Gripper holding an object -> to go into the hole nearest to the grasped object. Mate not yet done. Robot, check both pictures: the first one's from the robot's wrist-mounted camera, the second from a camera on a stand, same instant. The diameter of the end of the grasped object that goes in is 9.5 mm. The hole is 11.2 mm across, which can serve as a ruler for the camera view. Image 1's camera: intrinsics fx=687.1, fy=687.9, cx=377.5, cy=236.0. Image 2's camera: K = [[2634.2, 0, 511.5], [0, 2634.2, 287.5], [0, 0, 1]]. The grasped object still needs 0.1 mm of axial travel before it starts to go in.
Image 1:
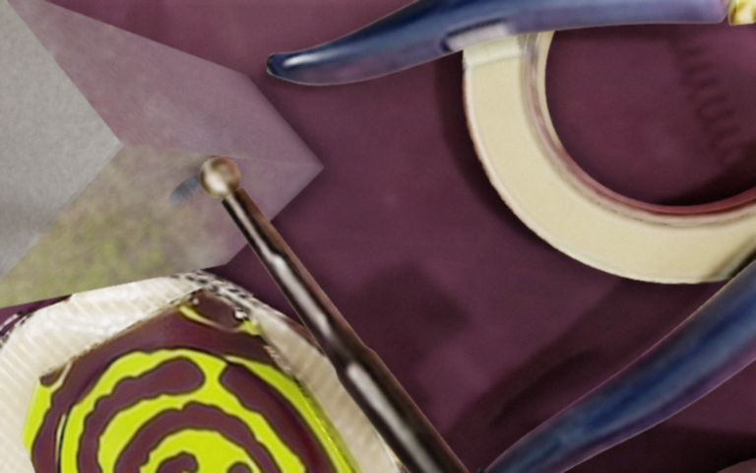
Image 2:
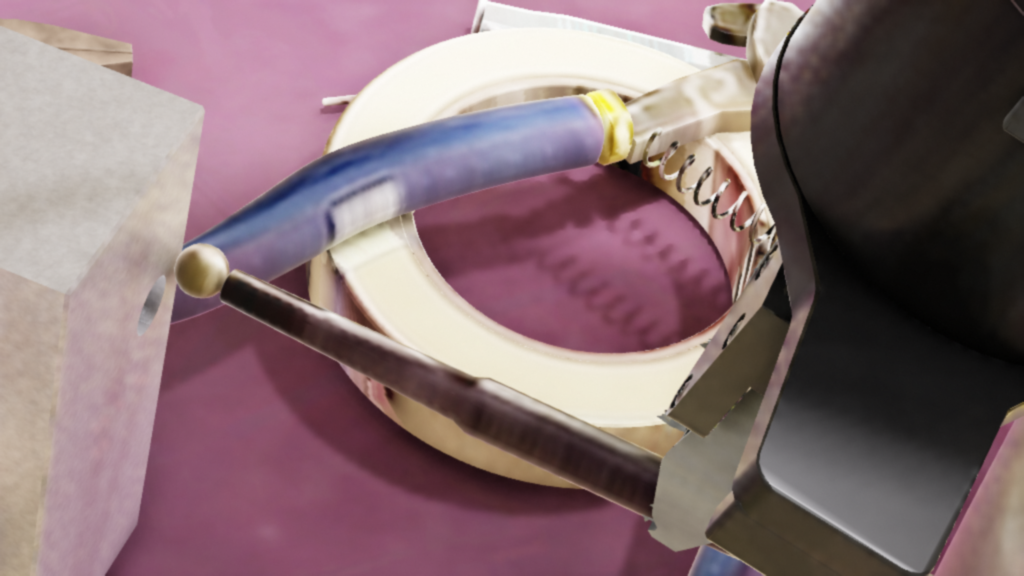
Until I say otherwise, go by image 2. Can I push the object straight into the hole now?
Not yet. Tilt the object's tail end 3° toward the top of the picture, pivoting on its leading end. Move the object 9 mm toward the bottom of the picture and 4 mm to the near side. Then push it straight in.
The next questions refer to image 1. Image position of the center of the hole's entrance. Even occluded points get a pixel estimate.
[188, 189]
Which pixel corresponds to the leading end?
[208, 161]
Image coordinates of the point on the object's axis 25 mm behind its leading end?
[271, 246]
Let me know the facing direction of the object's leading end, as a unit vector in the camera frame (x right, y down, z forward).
[-0.61, -0.79, 0.10]
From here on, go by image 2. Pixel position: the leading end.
[177, 259]
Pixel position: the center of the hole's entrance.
[151, 305]
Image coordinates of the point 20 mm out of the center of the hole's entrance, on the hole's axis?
[257, 348]
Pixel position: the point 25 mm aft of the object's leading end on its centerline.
[305, 320]
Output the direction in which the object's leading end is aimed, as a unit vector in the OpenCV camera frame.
[-0.90, -0.42, 0.13]
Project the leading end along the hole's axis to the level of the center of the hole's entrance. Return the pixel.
[177, 259]
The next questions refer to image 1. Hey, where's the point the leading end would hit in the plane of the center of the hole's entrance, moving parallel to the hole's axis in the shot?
[207, 161]
